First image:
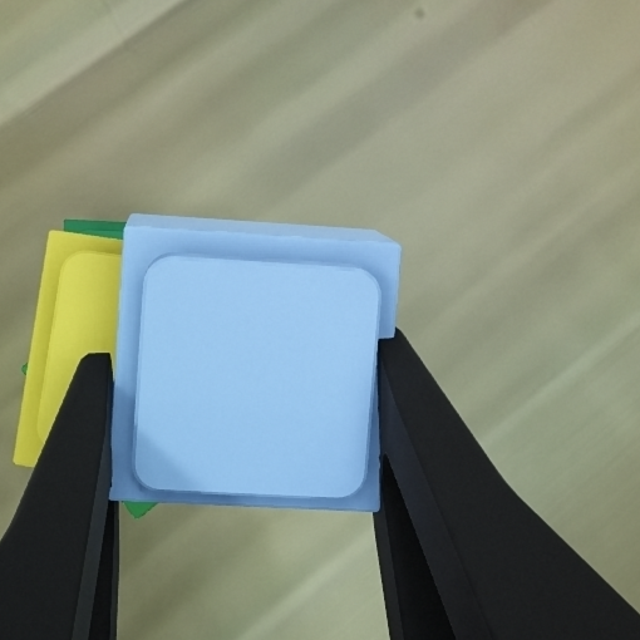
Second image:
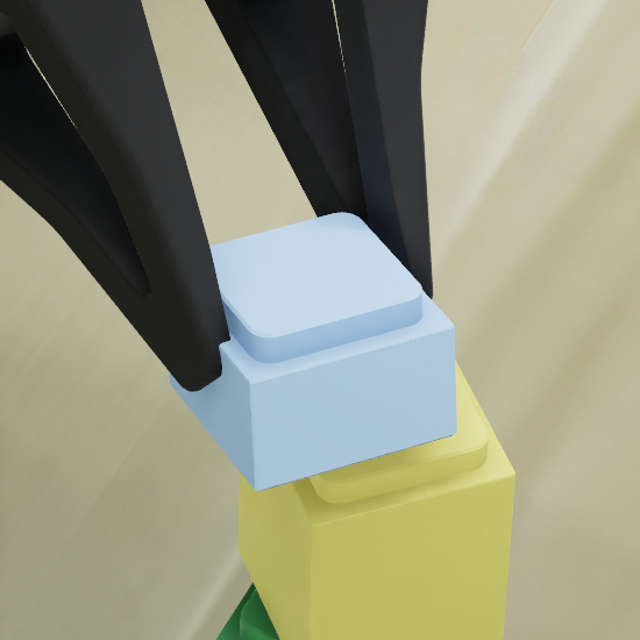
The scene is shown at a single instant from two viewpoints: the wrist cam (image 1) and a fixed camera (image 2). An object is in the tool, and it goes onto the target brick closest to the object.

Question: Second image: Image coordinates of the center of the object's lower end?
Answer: [312, 411]

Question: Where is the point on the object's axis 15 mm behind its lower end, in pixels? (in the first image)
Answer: [252, 365]

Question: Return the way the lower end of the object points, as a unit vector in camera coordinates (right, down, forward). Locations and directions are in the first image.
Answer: [-0.10, -0.10, 0.99]

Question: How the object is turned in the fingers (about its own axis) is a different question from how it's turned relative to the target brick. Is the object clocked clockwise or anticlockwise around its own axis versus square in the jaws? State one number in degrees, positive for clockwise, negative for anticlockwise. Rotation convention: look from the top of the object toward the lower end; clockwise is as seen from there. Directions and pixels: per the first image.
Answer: 6

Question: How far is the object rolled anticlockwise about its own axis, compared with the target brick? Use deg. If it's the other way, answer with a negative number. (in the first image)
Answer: 4

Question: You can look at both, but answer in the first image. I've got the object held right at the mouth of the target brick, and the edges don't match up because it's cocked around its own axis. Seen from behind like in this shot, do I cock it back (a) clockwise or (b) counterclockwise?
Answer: a

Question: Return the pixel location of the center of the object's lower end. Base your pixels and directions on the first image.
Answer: [245, 343]

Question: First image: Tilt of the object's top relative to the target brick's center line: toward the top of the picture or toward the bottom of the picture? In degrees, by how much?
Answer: 13 deg down

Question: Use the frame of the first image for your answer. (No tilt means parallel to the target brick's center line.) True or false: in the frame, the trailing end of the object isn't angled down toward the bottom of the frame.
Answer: False

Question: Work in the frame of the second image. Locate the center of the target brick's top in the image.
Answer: [379, 402]

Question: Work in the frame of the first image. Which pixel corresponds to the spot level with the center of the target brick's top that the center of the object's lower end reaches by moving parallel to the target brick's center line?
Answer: [241, 345]

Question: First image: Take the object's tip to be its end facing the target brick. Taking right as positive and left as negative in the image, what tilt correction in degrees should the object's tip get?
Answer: -2°

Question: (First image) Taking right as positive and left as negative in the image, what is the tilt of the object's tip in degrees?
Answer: 2°

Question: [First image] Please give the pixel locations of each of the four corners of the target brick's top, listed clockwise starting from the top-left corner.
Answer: [63, 245], [262, 273], [236, 473], [32, 448]

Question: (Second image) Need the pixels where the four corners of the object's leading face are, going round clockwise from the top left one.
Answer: [168, 386], [366, 331], [458, 437], [255, 496]

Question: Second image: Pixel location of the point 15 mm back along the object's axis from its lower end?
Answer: [308, 324]

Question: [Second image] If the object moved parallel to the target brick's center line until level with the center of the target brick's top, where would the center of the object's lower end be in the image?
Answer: [311, 437]

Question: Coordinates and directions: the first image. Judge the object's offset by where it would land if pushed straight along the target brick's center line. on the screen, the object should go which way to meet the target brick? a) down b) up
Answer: a

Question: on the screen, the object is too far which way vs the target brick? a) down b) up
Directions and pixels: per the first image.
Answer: b

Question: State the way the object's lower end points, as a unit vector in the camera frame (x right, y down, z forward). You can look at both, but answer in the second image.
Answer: [0.01, 0.86, 0.51]

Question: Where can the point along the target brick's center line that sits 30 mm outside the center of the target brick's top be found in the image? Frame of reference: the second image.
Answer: [386, 256]

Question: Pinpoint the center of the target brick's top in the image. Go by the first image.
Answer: [149, 359]

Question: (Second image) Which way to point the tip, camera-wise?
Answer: Away from the camera.

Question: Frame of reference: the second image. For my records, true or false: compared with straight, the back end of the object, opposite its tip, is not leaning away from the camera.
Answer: False

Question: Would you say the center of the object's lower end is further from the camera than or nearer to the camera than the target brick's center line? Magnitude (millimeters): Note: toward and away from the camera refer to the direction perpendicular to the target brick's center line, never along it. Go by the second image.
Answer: 7.6 mm nearer

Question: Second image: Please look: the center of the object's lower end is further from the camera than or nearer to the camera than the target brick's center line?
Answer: nearer

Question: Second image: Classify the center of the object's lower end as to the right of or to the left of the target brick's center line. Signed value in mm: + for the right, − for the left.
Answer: -9.7
